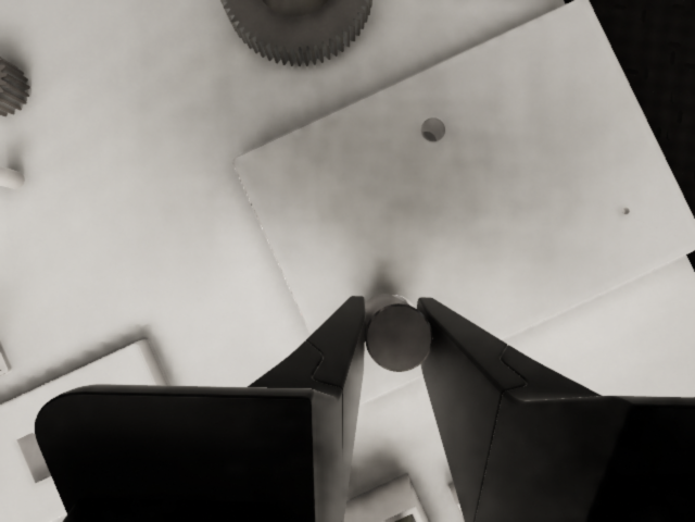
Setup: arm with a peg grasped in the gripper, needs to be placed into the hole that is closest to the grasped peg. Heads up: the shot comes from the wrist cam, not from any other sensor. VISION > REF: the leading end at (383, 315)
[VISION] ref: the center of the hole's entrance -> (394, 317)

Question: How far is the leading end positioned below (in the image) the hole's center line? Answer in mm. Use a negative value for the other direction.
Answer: -1.2

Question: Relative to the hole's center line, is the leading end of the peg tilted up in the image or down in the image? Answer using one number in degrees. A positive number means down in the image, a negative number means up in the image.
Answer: 1

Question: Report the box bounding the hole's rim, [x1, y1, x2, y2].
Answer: [371, 295, 416, 339]

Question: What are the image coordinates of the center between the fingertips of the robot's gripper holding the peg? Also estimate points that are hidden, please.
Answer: (384, 313)

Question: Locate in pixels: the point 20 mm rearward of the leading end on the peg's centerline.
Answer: (388, 322)

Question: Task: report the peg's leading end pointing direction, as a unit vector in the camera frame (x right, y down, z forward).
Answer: [0.02, 0.04, 1.00]

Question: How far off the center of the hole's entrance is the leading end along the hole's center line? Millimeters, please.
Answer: Hard to tell when looking along the axis: roughly 0 to 9 mm. A look from the side would settle it.

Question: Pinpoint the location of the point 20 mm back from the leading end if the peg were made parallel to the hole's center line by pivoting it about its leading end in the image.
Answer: (389, 323)

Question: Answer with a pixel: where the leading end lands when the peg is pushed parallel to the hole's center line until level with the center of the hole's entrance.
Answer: (383, 314)

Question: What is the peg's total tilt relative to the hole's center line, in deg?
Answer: 1 deg
